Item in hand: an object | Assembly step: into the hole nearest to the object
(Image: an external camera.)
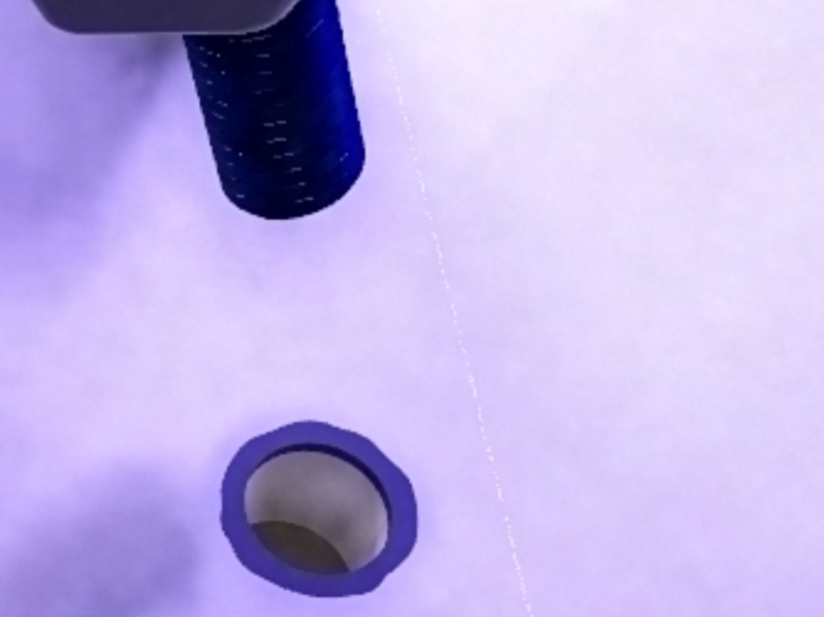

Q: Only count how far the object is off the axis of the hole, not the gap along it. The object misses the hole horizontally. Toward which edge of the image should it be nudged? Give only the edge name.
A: right
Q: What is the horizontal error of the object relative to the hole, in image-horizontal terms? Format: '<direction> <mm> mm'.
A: left 9 mm
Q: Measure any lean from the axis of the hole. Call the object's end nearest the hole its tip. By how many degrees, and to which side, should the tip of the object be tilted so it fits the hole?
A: 21.7° to the left
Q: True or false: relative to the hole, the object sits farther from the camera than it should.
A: True
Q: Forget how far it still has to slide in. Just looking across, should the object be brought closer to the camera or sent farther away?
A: closer
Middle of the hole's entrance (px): (318, 508)
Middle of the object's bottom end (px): (293, 167)
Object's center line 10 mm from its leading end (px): (266, 40)
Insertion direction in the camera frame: [-0.25, 0.56, 0.79]
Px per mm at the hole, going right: 17.2
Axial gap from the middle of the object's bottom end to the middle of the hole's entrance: 19 mm
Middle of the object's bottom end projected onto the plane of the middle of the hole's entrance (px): (221, 351)
